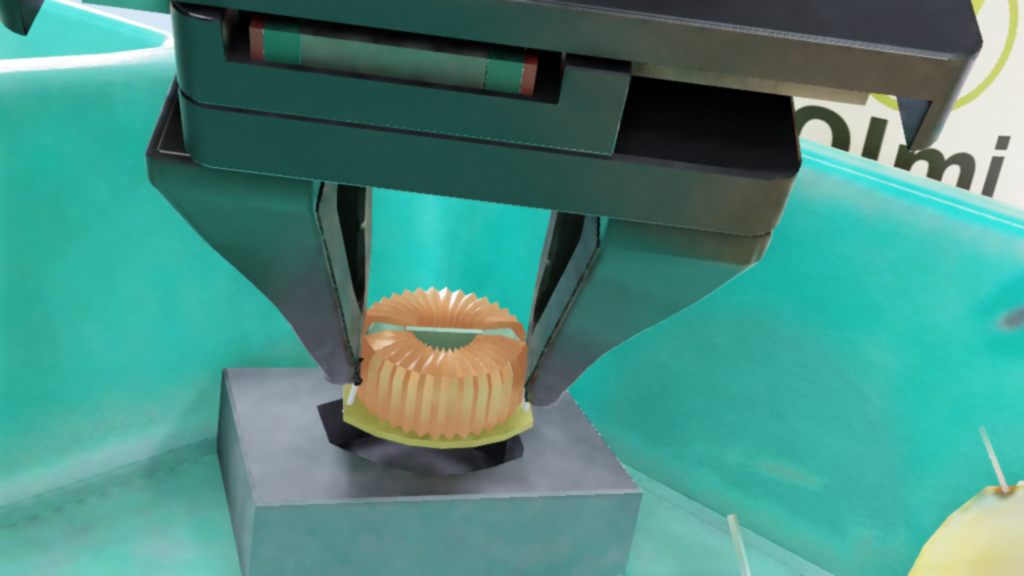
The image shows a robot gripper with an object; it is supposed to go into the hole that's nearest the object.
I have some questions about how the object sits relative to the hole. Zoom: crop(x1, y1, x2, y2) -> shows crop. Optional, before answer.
crop(200, 126, 650, 576)
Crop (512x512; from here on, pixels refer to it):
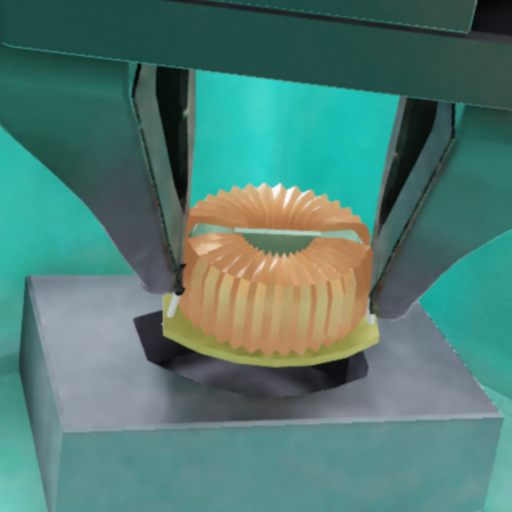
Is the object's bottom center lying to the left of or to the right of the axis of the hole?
right
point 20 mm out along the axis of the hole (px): (272, 227)
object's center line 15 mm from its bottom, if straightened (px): (279, 225)
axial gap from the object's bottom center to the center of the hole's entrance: 4 mm
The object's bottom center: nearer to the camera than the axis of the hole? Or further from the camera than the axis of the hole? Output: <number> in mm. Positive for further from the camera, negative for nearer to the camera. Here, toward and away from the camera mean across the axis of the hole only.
2
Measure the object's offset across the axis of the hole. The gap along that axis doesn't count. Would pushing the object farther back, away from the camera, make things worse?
Yes
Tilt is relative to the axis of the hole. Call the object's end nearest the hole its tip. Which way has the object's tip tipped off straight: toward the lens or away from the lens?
Away from the lens, by 9°.
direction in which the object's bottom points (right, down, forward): [-0.12, 0.86, 0.50]
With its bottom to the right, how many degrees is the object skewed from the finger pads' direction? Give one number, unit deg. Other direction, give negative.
0
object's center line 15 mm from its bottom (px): (275, 232)
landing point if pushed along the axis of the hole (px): (262, 338)
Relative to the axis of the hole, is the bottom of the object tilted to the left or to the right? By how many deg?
right, 2°
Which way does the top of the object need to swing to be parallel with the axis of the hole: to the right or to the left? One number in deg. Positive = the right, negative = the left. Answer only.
2
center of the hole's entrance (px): (255, 344)
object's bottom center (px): (266, 313)
